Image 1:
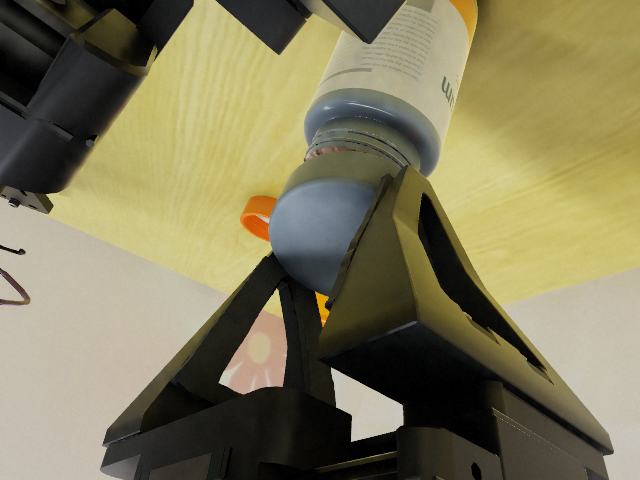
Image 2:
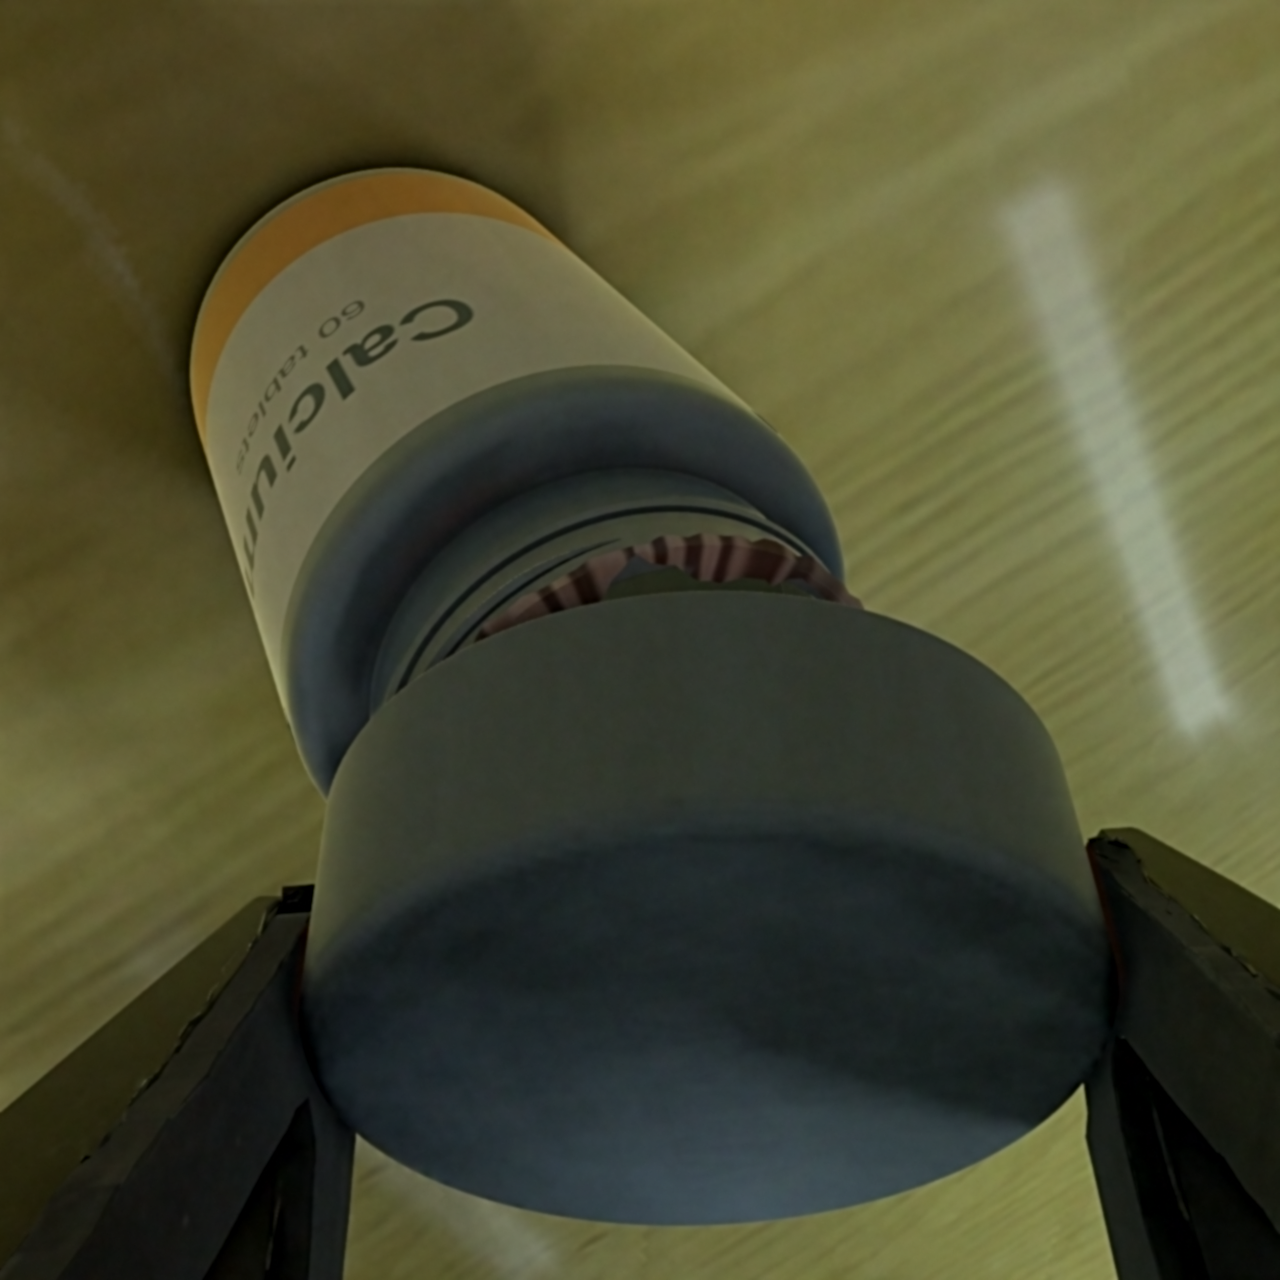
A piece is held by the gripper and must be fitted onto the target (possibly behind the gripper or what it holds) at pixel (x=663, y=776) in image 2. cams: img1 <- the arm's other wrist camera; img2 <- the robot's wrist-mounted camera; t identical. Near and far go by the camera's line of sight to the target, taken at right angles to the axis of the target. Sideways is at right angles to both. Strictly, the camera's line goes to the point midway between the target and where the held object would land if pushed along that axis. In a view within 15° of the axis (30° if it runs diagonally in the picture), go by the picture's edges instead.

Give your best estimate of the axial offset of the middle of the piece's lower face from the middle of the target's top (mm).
11.2 mm

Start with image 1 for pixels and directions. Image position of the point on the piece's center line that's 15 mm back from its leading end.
(344, 244)

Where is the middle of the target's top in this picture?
(354, 187)

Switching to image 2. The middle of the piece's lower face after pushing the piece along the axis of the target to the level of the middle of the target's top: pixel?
(638, 761)

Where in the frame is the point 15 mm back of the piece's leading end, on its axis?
(707, 1048)

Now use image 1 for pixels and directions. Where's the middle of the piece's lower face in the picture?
(353, 216)

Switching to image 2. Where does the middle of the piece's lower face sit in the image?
(695, 851)

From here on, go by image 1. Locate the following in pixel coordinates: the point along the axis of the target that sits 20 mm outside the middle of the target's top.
(337, 236)

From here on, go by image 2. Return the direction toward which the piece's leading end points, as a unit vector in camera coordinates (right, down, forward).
[-0.02, -0.71, 0.70]

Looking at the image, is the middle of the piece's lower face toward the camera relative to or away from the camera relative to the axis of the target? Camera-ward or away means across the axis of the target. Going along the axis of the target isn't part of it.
toward

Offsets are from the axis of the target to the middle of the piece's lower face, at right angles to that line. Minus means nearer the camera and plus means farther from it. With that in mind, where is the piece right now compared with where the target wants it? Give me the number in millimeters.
-2.6 mm

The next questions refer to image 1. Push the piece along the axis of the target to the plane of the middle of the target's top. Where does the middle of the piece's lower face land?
(362, 189)

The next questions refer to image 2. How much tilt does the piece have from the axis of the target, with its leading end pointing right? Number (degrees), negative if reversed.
23

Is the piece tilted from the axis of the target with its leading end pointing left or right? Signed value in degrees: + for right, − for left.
23

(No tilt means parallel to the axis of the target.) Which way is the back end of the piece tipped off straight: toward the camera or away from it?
The back end is tipped away from the camera.

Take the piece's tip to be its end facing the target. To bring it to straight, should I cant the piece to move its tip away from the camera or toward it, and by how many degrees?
Tip away from the camera, 5°

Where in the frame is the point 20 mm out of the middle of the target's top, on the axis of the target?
(775, 947)

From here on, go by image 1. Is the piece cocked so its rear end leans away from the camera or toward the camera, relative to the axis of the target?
toward
